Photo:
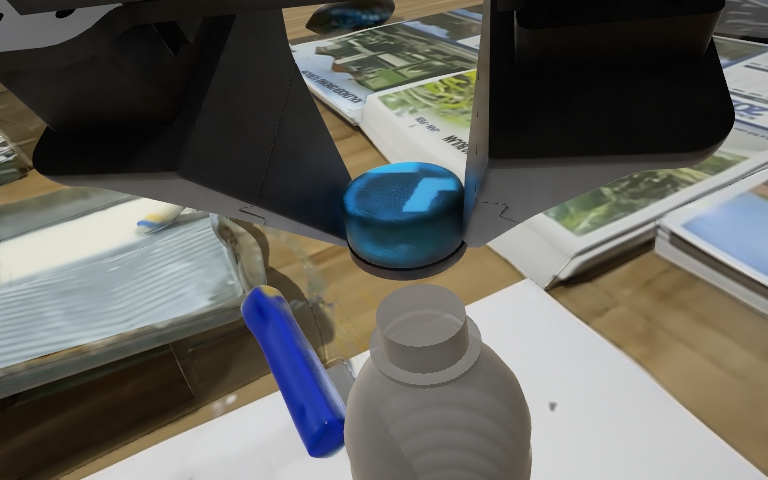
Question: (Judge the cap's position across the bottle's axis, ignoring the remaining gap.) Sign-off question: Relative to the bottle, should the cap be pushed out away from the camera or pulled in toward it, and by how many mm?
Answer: In toward the camera, 2.6 mm
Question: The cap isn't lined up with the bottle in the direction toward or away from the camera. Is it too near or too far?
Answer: Too far
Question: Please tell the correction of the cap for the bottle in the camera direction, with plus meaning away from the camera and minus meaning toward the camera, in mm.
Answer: -2.6 mm
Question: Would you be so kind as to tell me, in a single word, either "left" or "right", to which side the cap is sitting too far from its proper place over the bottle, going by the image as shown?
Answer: left
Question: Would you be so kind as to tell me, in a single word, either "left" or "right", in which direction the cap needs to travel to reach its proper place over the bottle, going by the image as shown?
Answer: right
